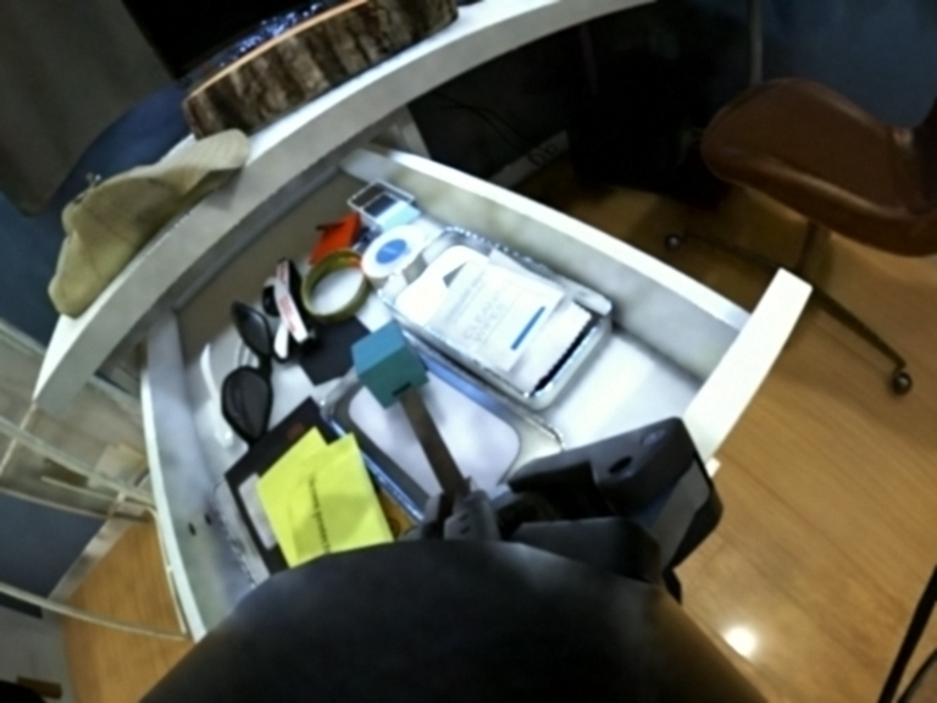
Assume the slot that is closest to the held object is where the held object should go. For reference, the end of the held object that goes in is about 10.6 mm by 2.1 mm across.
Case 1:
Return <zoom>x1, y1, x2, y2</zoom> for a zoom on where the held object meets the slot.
<zoom>350, 340, 480, 470</zoom>
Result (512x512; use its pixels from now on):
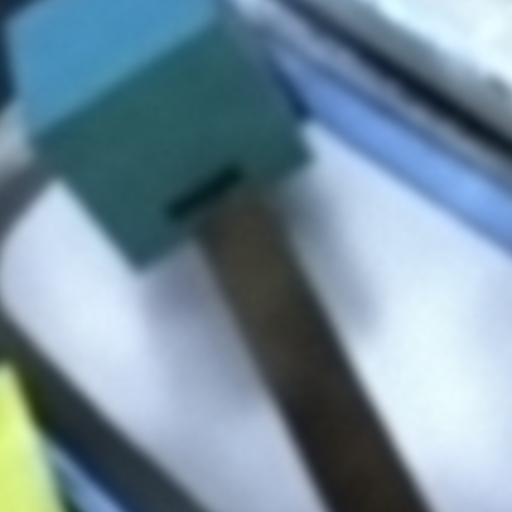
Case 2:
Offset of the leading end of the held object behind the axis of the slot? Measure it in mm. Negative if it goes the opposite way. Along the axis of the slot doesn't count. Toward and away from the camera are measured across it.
-3.2
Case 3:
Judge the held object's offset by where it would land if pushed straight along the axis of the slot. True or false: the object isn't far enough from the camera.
True
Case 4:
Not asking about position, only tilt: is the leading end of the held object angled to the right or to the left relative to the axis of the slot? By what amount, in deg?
left, 5 deg
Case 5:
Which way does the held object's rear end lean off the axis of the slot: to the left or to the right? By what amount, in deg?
right, 5 deg
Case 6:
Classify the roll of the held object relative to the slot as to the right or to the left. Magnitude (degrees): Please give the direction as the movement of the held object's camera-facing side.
right, 2 deg
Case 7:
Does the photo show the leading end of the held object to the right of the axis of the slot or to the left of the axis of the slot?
right
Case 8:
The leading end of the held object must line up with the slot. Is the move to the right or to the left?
left
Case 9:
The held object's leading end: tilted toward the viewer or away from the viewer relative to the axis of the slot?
toward
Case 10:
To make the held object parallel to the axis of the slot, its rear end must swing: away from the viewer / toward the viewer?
toward
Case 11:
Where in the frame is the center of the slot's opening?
[204, 194]
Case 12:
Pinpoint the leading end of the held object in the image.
[225, 204]
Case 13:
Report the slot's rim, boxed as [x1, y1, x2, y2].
[162, 162, 246, 225]
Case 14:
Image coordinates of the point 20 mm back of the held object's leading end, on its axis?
[287, 327]
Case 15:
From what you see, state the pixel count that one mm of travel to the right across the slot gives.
7.5
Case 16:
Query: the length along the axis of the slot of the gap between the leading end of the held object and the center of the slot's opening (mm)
9.4 mm
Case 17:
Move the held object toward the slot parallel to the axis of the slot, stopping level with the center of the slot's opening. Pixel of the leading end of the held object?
[212, 169]
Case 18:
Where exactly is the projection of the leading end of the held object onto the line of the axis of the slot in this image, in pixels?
[217, 230]
